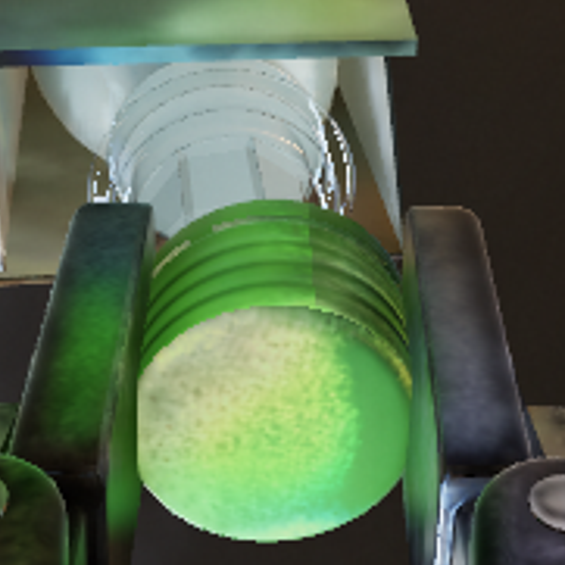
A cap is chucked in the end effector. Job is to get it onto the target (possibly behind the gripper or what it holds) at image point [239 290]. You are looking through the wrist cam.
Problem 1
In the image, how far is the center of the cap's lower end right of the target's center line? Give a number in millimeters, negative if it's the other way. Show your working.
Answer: Leading end at (271, 313), target at (239, 290)
Gap along the axis ≈ 4.9 mm
Pushed straight on, it lands at (266, 286)
Its miss has a component of 27.6 px right
Scale that way ≈ 10.24 px/mm
Offset = 27.6 / 10.24 = 2.7 mm
Answer: +2.7
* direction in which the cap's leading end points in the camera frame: [-0.09, -0.41, 0.91]
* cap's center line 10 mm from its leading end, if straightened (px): (283, 374)
